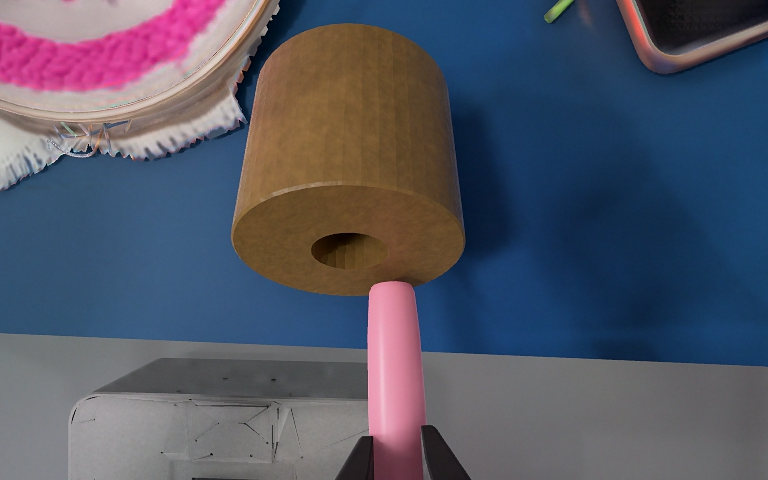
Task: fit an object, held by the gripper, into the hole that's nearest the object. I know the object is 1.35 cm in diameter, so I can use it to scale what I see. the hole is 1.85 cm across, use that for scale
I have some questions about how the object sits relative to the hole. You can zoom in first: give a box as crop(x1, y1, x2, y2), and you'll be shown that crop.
crop(220, 130, 570, 480)
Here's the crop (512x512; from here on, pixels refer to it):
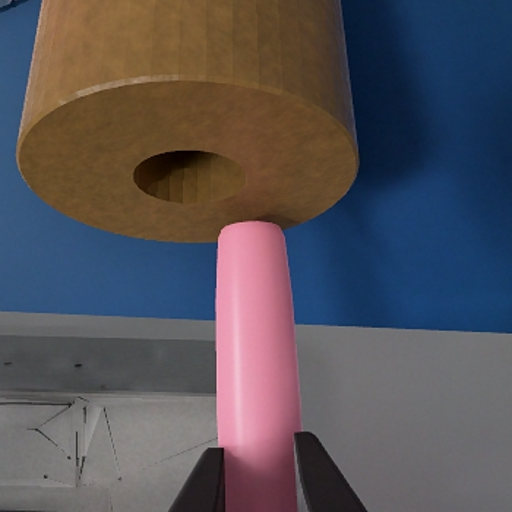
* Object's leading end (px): (250, 229)
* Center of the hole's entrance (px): (190, 178)
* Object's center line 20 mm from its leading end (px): (256, 345)
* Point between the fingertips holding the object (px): (260, 472)
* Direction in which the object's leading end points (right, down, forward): [-0.04, -0.93, 0.37]
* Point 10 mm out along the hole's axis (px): (188, 235)
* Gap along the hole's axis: 3.7 mm
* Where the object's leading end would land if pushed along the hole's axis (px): (250, 211)

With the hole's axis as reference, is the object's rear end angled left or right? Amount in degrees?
1.5° right

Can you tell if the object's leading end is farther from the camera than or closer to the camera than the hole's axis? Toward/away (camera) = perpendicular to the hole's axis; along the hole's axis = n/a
Farther

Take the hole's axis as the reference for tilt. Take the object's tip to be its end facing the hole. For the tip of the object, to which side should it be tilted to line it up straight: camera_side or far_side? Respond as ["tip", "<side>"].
["tip", "far_side"]

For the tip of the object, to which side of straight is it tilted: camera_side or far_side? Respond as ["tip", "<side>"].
["tip", "camera_side"]
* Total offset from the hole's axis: 16.2 mm
